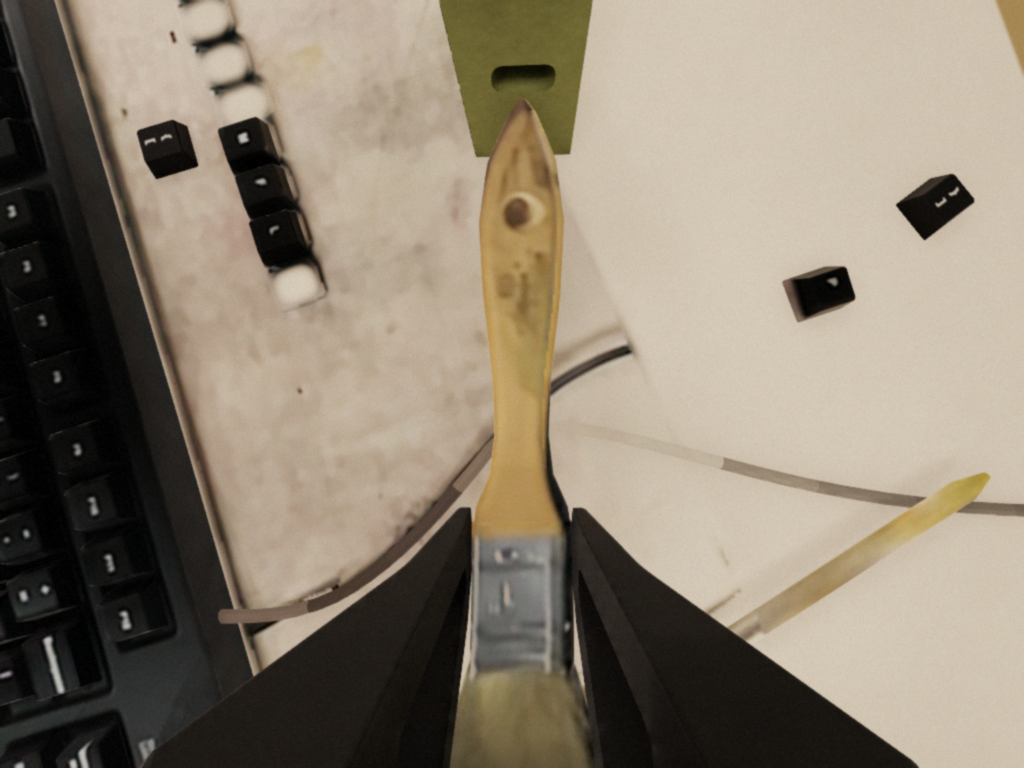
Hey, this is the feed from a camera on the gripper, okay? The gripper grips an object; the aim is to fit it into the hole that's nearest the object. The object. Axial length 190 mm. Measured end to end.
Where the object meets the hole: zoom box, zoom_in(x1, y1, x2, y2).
zoom_in(320, 0, 670, 350)
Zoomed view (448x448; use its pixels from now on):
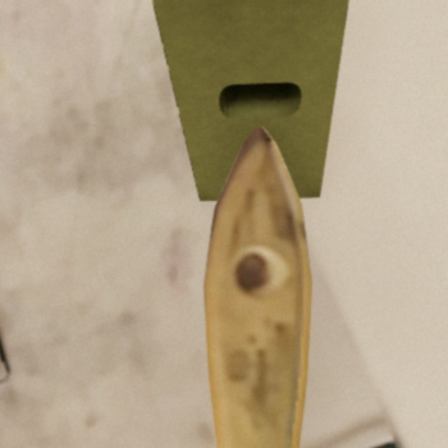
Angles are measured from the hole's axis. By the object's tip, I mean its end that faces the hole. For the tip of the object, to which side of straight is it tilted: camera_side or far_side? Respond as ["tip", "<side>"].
["tip", "far_side"]
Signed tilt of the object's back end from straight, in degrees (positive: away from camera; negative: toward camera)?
-3°
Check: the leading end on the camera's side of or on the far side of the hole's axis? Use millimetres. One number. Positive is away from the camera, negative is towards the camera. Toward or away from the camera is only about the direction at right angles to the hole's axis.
-5.6
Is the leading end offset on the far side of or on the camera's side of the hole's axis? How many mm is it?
Camera's side, 5.6 mm
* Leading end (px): x=258, y=132
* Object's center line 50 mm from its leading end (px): x=259, y=358
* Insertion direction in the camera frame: [0.00, -1.00, 0.04]
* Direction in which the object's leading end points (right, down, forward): [0.00, -1.00, 0.09]
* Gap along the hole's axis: 11.0 mm
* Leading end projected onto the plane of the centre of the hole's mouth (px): x=258, y=83
